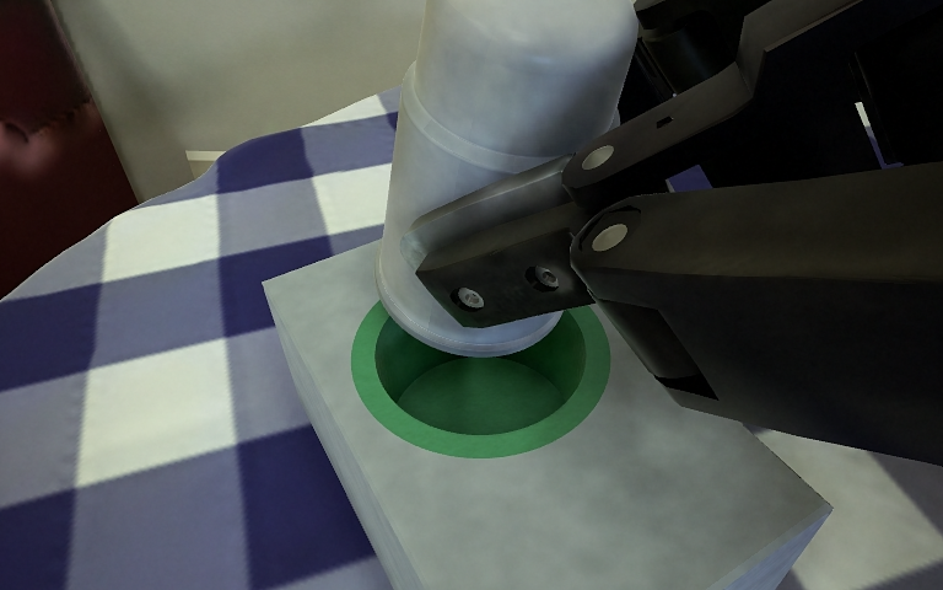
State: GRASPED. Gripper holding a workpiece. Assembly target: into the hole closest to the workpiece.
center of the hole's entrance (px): [480, 346]
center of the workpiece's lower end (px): [471, 276]
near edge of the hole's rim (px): [482, 435]
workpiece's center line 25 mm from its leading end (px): [490, 196]
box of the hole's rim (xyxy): [375, 276, 585, 435]
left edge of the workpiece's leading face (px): [374, 267]
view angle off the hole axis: 42°
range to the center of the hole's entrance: 14.1 cm
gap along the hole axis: 5.0 mm
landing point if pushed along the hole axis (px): [472, 291]
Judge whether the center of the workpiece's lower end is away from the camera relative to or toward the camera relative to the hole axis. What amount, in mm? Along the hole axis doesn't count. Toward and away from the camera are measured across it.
17.5 mm away
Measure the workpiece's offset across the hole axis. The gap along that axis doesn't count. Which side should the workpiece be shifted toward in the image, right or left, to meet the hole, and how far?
Right, 1.6 mm
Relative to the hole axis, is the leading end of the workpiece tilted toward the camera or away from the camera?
away
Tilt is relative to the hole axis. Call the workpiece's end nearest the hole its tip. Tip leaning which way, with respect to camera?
Away from the camera.
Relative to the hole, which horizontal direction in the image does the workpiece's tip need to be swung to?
Right
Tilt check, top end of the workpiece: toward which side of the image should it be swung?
Left
